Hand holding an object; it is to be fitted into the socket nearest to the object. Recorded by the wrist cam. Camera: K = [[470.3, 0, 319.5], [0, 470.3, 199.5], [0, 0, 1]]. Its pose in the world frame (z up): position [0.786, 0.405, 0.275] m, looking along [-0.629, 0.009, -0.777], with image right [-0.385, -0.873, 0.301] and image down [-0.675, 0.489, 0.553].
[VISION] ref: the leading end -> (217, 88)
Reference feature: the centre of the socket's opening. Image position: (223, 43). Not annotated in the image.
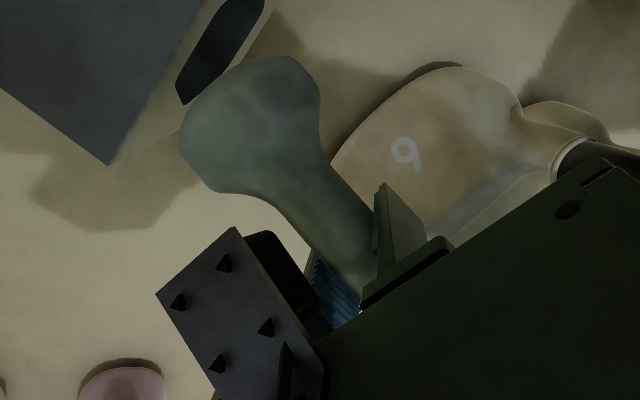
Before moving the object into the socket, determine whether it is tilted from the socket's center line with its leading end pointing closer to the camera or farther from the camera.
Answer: Farther
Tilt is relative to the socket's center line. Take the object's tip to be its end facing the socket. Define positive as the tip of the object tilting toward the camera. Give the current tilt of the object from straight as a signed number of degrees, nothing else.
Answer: -2
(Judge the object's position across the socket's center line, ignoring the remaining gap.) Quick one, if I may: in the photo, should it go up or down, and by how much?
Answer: Up, 14.8 mm
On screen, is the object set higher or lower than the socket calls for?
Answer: lower
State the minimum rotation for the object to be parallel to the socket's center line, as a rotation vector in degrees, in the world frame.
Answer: [7, -2, 9]
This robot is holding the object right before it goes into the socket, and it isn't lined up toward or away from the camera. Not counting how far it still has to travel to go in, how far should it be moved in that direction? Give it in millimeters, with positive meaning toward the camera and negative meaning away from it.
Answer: -13.3 mm
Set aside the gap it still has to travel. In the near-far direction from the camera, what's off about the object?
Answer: It's too near the camera.
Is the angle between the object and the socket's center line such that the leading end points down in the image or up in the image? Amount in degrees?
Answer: Up, 11°
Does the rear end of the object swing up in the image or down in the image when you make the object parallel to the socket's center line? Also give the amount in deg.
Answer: Up, 11°
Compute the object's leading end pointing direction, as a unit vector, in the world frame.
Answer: [0.80, 0.21, -0.56]
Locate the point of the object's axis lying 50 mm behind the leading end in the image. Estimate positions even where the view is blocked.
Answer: (306, 189)
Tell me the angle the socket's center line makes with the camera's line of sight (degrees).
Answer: 76°
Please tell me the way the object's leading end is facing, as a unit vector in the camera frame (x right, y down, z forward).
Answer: [-0.66, -0.75, -0.07]
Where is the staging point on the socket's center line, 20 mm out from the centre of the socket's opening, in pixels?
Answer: (264, 75)
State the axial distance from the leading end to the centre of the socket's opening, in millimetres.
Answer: 11.1 mm
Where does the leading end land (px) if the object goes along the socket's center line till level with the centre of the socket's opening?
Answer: (192, 69)
